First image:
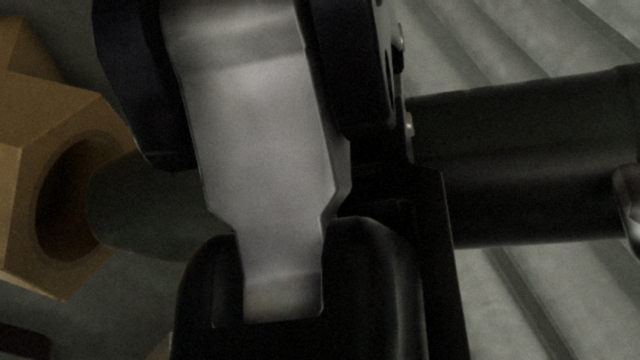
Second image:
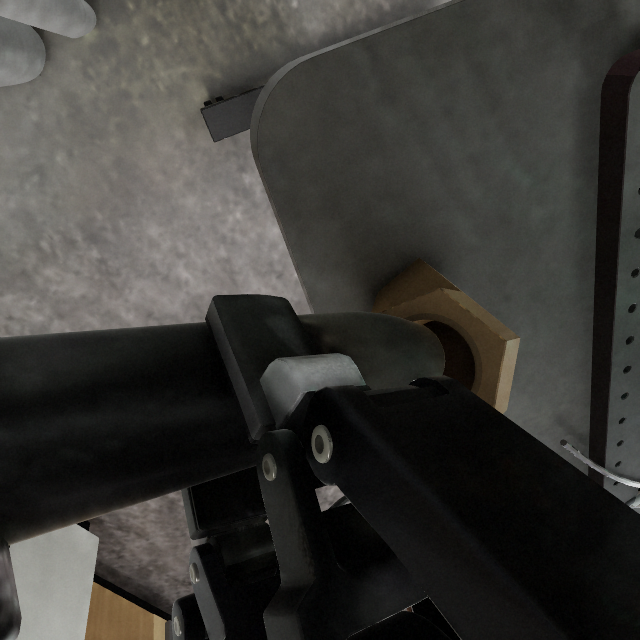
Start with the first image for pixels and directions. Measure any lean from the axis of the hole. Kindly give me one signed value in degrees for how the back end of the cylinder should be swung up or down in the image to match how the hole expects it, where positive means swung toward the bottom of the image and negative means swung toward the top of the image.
+20°
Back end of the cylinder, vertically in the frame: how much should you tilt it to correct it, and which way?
20°, down
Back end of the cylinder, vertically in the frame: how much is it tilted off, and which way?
20°, up
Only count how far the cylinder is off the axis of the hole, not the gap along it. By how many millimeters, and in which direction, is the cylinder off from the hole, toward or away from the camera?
4.4 mm away from the camera
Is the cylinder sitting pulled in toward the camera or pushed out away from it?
Pushed out away from the camera, 4.4 mm.
